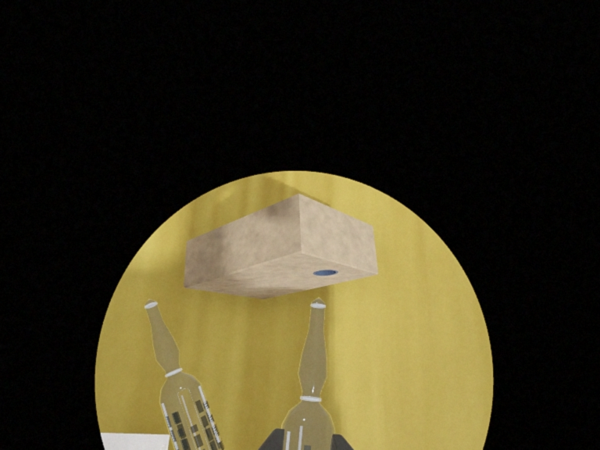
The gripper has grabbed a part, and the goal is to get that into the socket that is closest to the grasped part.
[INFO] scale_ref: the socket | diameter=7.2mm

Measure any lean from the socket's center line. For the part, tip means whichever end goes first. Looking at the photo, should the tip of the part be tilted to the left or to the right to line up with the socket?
To the left.
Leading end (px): [318, 297]
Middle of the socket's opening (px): [325, 272]
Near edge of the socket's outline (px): [325, 270]
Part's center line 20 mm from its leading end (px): [313, 358]
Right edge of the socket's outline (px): [336, 272]
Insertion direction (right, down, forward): [-0.04, -0.93, 0.35]
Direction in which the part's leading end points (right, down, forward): [0.09, -0.94, 0.33]
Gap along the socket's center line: 8.2 mm
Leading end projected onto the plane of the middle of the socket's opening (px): [317, 273]
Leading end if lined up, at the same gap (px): [327, 296]
